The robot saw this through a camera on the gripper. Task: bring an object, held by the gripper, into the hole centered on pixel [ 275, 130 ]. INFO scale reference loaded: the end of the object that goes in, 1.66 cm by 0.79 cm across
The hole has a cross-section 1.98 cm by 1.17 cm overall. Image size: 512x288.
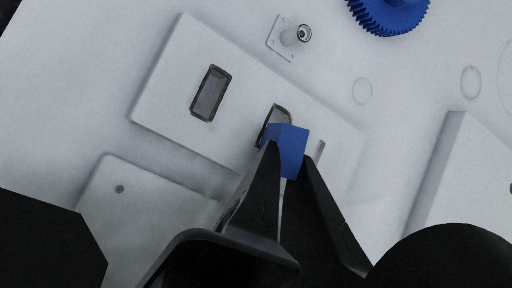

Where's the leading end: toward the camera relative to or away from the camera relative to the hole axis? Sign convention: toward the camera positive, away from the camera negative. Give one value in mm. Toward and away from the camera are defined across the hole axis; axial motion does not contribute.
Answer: 5.6

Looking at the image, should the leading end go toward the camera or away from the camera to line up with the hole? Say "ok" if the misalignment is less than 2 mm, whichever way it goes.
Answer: away

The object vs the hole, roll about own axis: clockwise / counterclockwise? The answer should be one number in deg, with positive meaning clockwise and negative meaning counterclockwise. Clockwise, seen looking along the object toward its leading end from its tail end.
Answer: -12

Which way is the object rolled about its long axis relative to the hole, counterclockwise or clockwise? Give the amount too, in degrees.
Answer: 12° counterclockwise

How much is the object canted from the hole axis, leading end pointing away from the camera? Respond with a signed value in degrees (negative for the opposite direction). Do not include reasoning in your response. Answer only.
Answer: 11

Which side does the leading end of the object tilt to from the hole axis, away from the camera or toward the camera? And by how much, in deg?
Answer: 11° away

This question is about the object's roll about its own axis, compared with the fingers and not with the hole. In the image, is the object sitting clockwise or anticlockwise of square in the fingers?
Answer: anticlockwise

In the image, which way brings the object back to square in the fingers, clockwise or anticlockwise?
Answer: clockwise

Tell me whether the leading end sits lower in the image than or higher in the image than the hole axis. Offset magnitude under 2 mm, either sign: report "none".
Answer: lower

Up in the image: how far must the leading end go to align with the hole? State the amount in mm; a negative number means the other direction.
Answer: 8.8

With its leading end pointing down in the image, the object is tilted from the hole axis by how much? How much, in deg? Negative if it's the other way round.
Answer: 1
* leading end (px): (267, 149)
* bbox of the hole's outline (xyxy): [258, 107, 290, 152]
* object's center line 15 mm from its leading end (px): (279, 150)
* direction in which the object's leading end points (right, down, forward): [-0.32, -0.03, 0.95]
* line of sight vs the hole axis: 32°
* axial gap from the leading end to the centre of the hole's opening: 3.6 mm
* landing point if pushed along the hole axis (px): (263, 148)
